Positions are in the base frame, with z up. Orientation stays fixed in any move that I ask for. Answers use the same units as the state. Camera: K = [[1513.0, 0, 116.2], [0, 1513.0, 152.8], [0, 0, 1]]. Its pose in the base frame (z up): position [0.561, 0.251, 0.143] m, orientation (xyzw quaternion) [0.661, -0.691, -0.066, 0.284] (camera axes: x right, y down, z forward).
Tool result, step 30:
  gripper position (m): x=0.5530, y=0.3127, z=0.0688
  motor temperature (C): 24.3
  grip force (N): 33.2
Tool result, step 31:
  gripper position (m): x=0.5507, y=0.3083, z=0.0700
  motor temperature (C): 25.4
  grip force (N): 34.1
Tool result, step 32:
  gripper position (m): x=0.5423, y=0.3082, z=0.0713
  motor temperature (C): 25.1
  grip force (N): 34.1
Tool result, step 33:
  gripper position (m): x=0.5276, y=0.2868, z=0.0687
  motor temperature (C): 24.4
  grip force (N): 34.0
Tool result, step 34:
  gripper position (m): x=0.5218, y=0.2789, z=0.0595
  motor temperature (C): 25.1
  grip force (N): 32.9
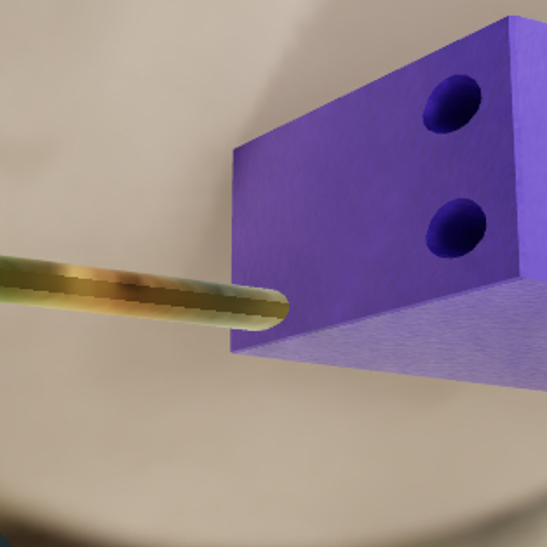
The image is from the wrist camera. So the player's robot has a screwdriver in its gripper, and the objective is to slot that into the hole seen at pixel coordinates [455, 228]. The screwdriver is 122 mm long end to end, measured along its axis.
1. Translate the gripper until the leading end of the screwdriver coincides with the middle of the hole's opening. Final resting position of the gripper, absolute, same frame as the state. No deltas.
x=0.5215, y=0.2566, z=0.0514

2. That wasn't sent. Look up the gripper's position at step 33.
x=0.5276, y=0.2868, z=0.0687

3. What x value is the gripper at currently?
0.5218
